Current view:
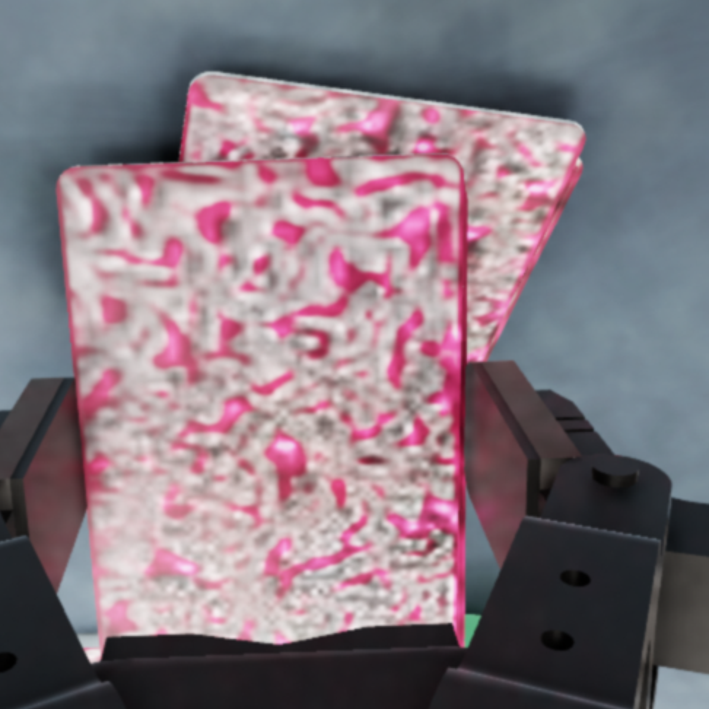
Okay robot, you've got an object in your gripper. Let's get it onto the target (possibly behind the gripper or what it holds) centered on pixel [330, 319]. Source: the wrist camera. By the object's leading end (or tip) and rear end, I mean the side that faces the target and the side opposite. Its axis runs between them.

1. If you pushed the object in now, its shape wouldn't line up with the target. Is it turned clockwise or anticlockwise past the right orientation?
It's turned anticlockwise past it.
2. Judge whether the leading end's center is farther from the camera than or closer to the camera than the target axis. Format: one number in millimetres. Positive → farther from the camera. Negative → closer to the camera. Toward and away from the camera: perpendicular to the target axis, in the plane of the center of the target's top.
7.2
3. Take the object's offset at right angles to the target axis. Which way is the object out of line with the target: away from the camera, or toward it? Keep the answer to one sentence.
It is out of line away from the camera.
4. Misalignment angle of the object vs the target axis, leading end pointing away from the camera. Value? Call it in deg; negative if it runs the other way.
27
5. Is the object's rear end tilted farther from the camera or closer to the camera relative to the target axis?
Closer
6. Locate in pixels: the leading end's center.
x=280, y=453
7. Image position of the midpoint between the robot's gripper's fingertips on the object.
x=275, y=432
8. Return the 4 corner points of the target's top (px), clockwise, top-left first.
x=190, y=67, x=599, y=127, x=423, y=487, x=132, y=462
